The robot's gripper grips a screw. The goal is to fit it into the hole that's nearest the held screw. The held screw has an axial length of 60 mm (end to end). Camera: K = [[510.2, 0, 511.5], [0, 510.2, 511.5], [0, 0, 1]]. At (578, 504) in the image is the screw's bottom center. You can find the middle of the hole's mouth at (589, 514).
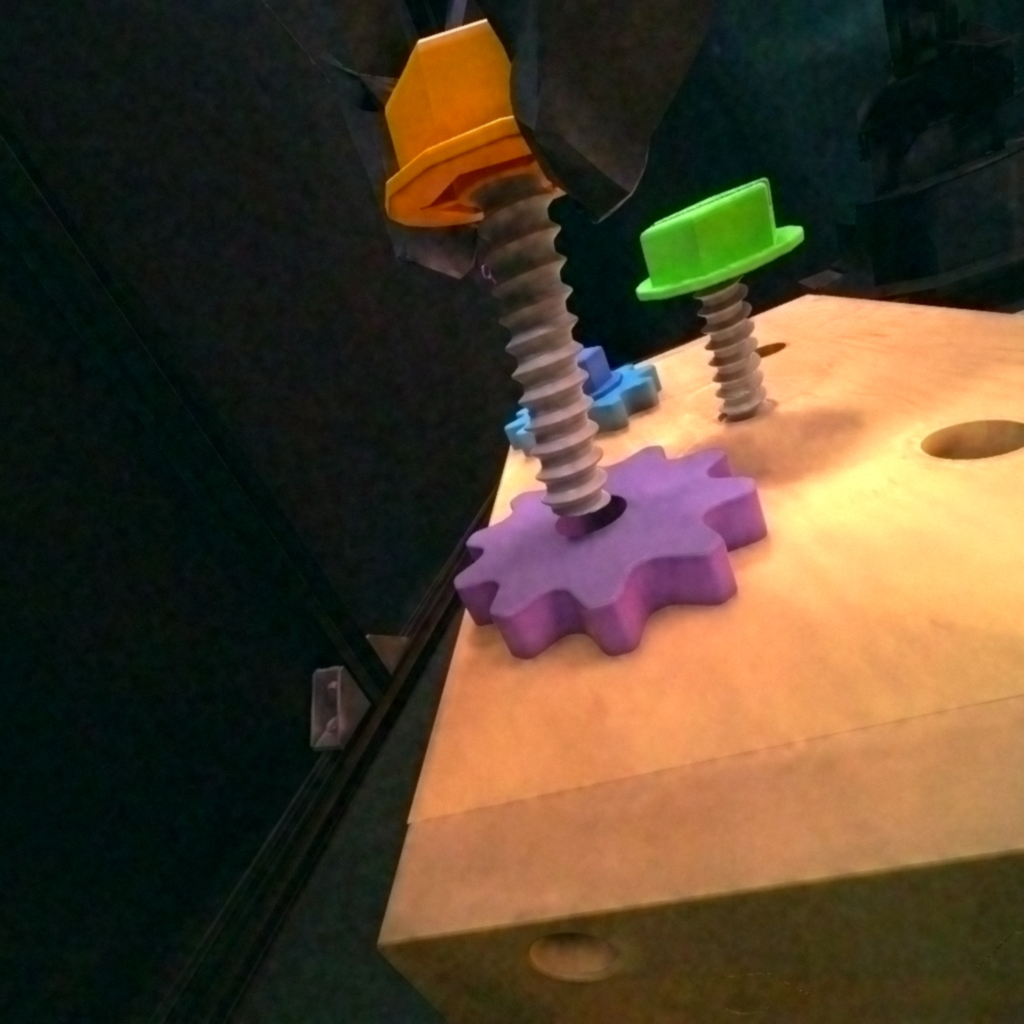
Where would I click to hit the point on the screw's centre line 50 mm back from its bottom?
(505, 159)

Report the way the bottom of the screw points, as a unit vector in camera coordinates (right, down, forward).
[0.24, 0.92, 0.31]

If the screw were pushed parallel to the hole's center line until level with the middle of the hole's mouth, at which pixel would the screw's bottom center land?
(589, 529)

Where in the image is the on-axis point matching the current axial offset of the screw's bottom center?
(580, 490)

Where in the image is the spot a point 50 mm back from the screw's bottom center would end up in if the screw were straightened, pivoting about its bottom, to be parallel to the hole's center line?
(443, 175)

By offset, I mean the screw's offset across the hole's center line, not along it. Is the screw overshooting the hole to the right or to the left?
left

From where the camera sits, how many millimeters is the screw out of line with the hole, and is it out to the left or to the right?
1.1 mm, to the left

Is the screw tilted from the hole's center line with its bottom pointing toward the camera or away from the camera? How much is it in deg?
Toward, 4°

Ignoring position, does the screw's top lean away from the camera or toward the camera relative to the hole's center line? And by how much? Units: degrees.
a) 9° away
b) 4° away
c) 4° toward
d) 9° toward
b

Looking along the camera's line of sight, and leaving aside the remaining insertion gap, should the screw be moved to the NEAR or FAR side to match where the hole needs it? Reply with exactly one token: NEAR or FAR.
FAR

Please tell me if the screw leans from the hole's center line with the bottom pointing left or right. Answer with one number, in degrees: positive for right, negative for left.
-10
